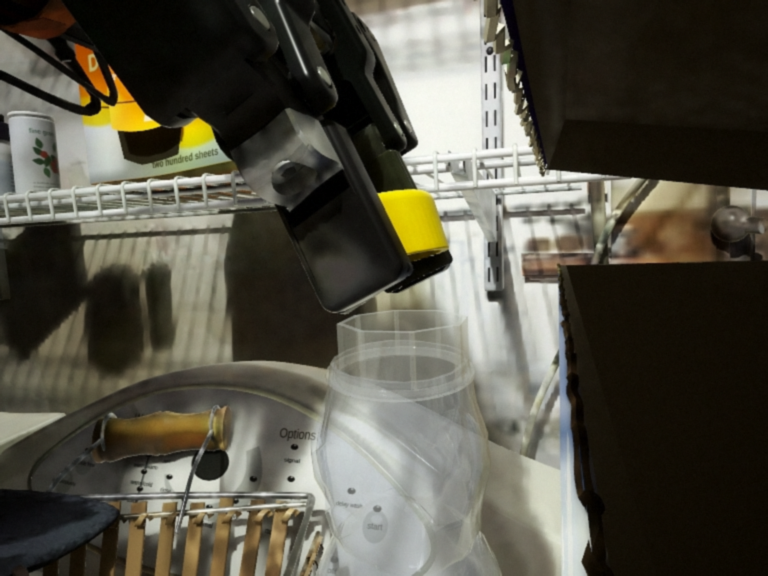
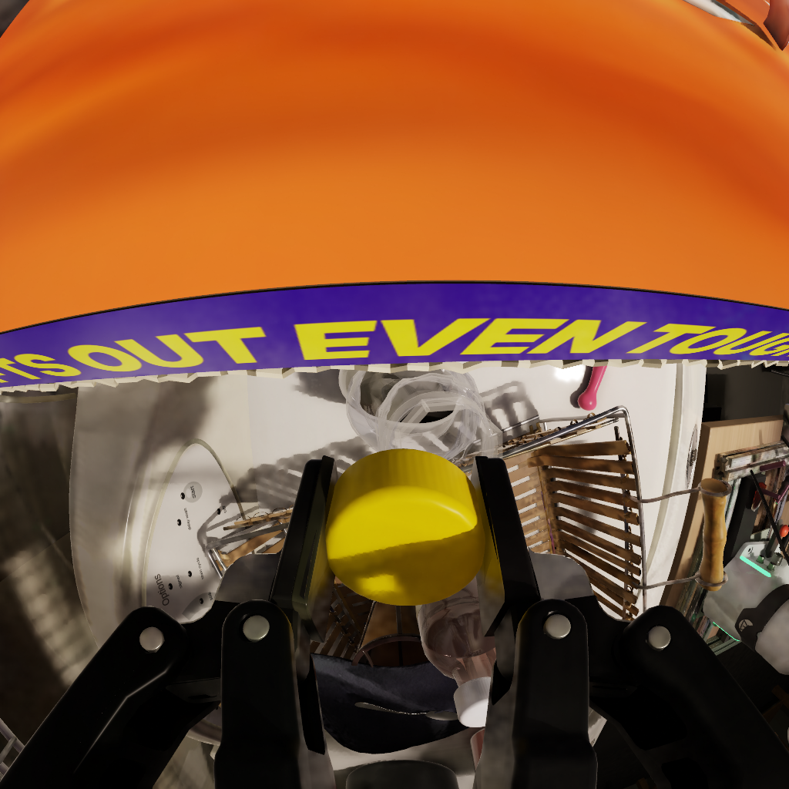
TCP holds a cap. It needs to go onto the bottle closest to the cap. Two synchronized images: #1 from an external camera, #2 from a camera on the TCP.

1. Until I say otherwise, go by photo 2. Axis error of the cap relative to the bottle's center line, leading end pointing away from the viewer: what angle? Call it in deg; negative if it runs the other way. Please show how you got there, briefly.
If it were straight, the cap would be seen about 26° from end-on
It's seen about 39° from end-on
Its back end leans 39 - 26 = 13° away from the viewer, so its leading end points toward the viewer
So: -13

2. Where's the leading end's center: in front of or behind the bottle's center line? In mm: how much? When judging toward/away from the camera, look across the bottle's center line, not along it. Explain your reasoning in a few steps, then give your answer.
Photo 2: leading end at [405, 511], bottle at [450, 458]
Photo 1: leading end at [381, 266], bottle at [403, 319]
Let g be the gap along the axis, d the offset away from photo 2's camera, and s the offset to the right in photo 2
s ≈ -14.9 mm
In photo 2 it looks 6.0 mm out along the axis: 0.35 g + 0.92 d + 0.19 s = 6.0
In photo 1 it looks 13.9 mm out along the axis: 0.98 g + 0.01 d - 0.18 s = 13.9
Solving: g = 11.4 mm, d = 5.3 mm
So: Behind, 5.3 mm

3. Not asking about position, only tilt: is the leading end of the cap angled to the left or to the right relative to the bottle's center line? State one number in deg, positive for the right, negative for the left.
7

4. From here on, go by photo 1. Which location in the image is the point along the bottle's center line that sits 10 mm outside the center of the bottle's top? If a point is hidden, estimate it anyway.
[401, 276]

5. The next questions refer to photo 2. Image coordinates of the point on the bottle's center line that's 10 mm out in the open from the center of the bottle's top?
[457, 470]

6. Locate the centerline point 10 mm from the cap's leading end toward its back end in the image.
[405, 539]

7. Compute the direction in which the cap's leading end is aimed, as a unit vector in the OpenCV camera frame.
[0.03, -0.38, 0.92]

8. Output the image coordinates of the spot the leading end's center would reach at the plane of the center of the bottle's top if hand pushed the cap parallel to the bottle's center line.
[402, 493]

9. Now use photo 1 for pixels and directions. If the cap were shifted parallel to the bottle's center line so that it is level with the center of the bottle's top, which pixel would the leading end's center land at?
[384, 309]

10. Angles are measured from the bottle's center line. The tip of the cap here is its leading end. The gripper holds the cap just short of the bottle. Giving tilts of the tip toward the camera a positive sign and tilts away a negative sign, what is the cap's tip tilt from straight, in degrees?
+8°
